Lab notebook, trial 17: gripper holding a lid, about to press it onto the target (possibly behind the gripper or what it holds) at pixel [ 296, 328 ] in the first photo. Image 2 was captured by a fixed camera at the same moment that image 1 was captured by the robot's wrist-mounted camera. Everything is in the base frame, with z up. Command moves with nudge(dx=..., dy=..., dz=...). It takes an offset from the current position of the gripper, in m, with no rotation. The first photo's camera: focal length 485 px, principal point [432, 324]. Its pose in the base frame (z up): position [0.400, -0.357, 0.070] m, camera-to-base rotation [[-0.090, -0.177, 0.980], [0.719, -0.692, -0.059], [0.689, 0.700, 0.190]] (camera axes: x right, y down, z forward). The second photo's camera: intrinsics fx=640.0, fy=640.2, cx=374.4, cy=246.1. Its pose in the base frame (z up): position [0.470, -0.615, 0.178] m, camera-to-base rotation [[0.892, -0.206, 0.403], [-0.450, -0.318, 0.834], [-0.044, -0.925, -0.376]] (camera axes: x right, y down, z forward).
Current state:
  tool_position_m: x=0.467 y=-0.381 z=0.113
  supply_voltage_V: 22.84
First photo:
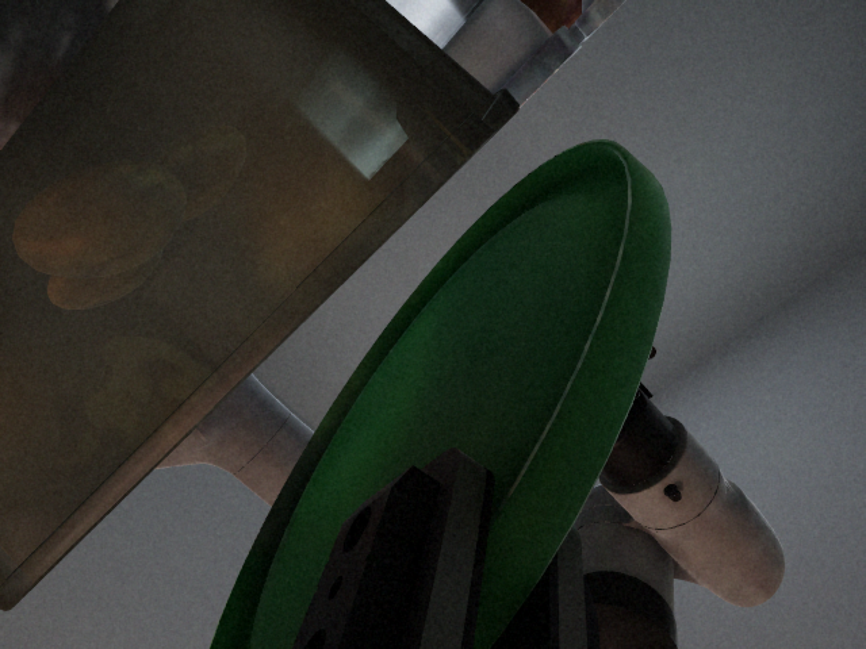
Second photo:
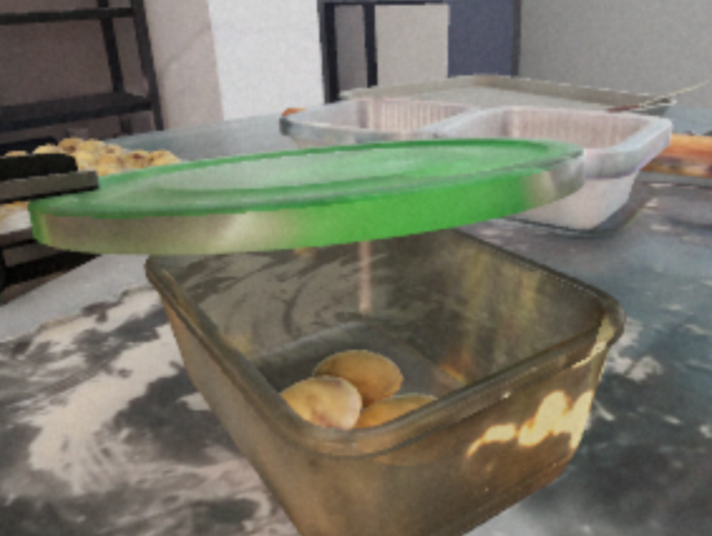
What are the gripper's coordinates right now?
x=0.467 y=-0.381 z=0.113
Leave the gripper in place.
nudge(dx=0.000, dy=0.000, dz=0.000)
